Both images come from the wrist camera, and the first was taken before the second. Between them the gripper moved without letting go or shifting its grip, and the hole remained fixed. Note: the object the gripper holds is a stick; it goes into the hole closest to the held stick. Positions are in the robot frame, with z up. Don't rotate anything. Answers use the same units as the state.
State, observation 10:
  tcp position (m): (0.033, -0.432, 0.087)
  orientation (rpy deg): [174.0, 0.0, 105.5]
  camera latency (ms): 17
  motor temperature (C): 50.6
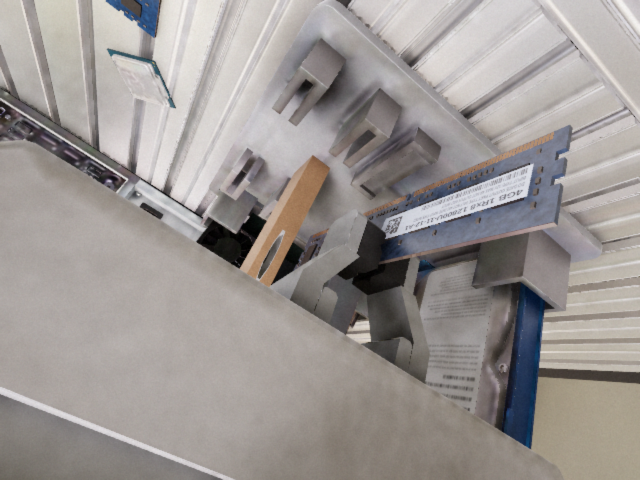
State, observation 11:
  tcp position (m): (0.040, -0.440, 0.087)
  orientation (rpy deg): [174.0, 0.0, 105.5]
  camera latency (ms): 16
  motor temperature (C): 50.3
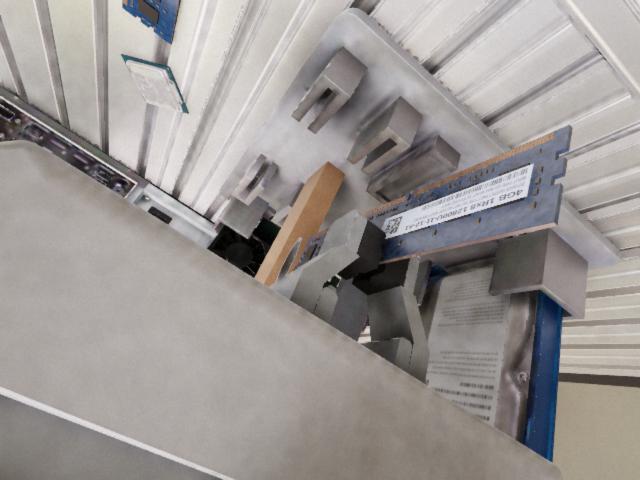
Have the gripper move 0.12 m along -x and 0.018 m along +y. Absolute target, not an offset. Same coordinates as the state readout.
(-0.080, -0.422, 0.087)
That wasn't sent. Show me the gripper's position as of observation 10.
(0.033, -0.432, 0.087)
